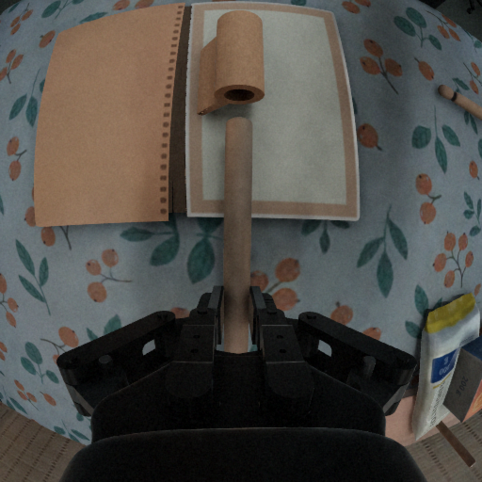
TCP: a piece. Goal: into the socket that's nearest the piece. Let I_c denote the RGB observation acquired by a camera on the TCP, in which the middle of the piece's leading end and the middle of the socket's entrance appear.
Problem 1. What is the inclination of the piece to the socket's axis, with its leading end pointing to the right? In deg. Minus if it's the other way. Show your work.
Leading end at (239, 118)
50 mm back along its center line: (237, 198)
If it were straight, that would be at (239, 198)
The difference has a component of 1.1 px to the left
At about 1.67 px/mm, that's 1.1 / 1.67 = 0.7 mm
Its tail end leans asin(0.7 / 50) = 1° that way, so its leading end points to the right
So: 1
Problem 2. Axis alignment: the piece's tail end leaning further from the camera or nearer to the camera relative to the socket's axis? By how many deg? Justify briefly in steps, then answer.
If it were straight, the piece would be seen about 71° from end-on
It's seen about 69° from end-on
Its tail end leans 71 - 69 = 2° nearer to the camera, so its leading end points further from the camera
So: nearer, 2 degrees
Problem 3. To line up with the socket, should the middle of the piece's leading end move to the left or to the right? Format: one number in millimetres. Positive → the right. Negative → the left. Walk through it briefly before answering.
Leading end at (239, 118), socket at (239, 95)
Gap along the axis ≈ 15.4 mm
Pushed straight in, it lands at (239, 96)
Its miss has a component of 0.2 px to the right
Scale that way ≈ 1.61 px/mm
Offset = 0.2 / 1.61 = 0.1 mm
So: -0.1
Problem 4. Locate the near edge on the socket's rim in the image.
(239, 89)
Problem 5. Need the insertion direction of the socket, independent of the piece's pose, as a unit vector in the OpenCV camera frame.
[0.00, -0.99, -0.17]
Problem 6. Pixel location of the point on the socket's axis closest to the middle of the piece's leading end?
(239, 117)
